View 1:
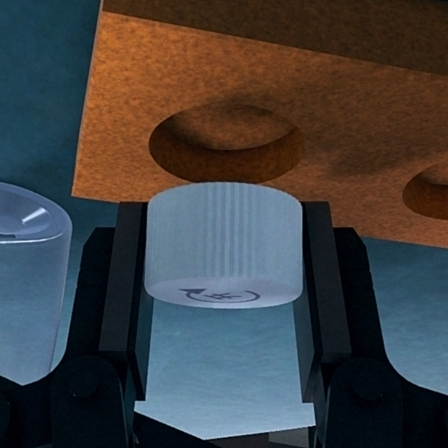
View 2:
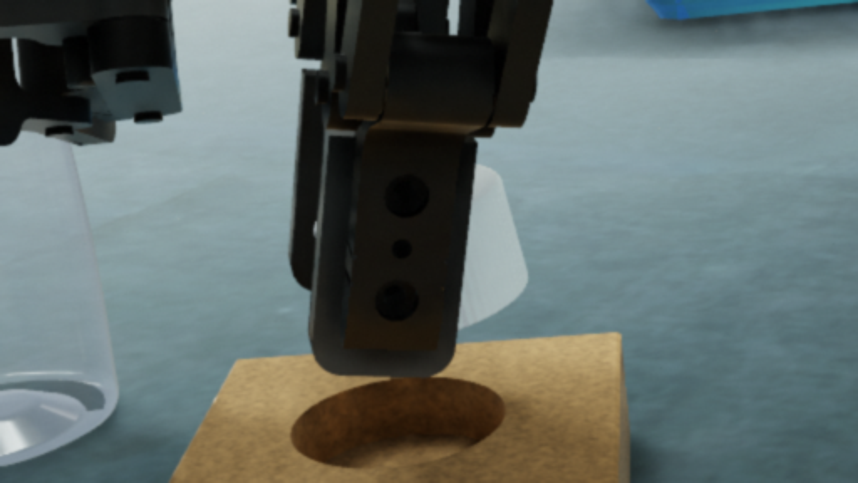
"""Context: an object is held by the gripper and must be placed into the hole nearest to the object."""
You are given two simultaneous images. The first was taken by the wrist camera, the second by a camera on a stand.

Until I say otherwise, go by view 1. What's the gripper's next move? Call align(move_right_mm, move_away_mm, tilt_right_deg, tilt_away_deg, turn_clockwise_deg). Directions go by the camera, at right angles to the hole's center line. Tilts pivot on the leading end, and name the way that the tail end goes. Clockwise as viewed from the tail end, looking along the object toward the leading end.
align(0.3, 8.8, 0, -8, 0)
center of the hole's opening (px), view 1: (226, 149)
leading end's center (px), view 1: (224, 208)
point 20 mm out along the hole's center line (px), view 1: (225, 227)
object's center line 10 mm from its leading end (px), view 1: (223, 254)
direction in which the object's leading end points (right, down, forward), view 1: [0.04, -0.95, 0.30]
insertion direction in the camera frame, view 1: [0.04, -0.90, 0.44]
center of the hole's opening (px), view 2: (397, 420)
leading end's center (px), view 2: (435, 301)
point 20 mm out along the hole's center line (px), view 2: (382, 308)
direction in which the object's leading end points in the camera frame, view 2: [0.26, 0.91, 0.32]
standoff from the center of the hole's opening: 19.7 mm
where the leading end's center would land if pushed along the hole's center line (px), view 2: (449, 410)
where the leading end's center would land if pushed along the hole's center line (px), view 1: (225, 128)
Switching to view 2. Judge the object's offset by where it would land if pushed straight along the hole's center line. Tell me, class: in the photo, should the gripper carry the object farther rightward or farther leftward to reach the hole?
It should carry it farther leftward.
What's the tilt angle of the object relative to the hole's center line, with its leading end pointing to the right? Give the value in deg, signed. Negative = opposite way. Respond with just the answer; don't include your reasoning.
8
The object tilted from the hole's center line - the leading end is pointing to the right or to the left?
right
